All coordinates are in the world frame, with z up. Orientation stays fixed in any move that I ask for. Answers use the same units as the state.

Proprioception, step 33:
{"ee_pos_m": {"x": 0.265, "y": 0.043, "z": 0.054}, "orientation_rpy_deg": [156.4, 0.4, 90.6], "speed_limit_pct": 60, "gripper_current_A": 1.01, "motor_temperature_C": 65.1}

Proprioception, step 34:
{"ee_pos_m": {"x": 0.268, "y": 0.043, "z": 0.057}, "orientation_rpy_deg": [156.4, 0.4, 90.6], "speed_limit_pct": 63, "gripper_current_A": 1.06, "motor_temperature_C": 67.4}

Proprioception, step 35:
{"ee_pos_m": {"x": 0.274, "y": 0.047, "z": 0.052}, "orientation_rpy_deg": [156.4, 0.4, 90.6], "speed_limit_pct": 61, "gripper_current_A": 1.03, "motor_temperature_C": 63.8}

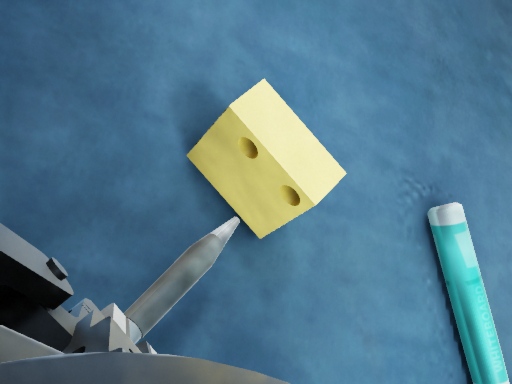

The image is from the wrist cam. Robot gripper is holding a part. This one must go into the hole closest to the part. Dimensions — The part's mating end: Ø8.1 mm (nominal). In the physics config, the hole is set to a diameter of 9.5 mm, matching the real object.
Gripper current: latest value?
1.03 A
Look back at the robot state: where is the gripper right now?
{"x": 0.274, "y": 0.047, "z": 0.052}
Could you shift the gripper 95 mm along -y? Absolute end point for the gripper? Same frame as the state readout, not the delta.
{"x": 0.274, "y": -0.048, "z": 0.052}
